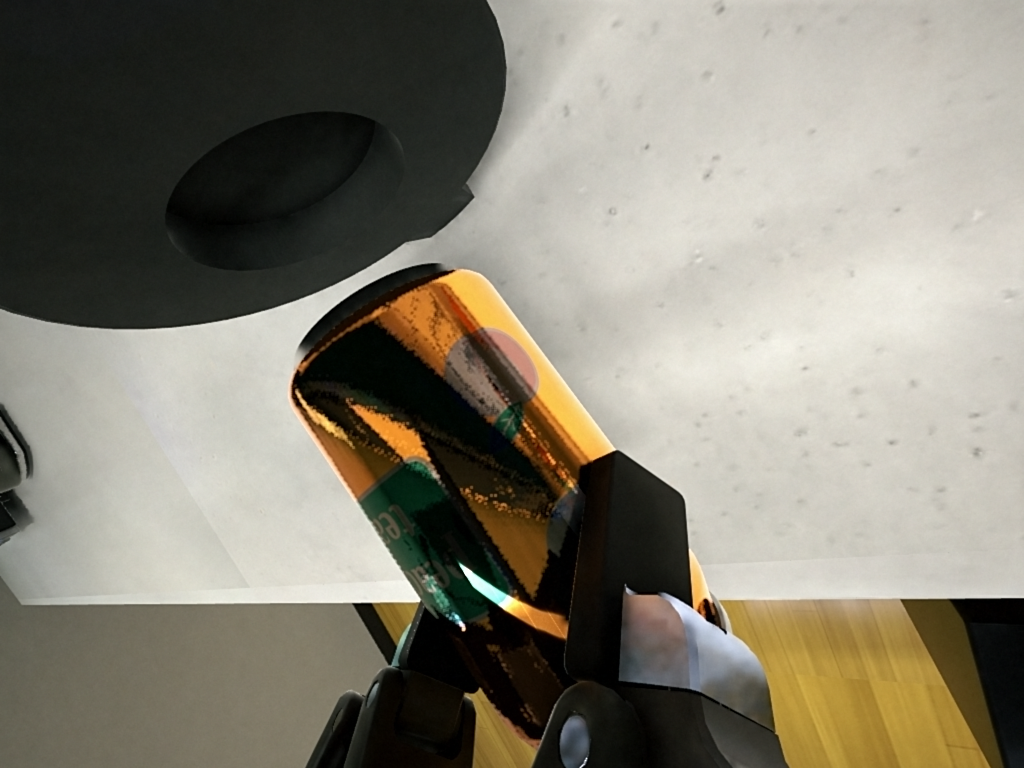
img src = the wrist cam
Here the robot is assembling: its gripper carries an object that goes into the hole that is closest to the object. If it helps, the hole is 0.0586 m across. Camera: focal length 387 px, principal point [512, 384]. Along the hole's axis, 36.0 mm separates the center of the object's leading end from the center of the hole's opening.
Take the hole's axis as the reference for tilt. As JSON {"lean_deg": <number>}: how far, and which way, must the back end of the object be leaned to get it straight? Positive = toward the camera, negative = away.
{"lean_deg": -10}

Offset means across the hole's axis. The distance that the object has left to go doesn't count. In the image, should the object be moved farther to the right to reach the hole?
No

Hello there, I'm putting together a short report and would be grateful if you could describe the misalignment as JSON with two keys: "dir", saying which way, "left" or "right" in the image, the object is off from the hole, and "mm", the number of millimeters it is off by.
{"dir": "right", "mm": 1.1}
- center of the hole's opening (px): [303, 205]
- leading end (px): [384, 325]
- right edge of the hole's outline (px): [404, 158]
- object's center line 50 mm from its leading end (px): [495, 481]
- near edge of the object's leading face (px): [358, 285]
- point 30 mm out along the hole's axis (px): [368, 307]
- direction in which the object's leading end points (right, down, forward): [-0.59, -0.80, 0.08]
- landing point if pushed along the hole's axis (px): [307, 204]
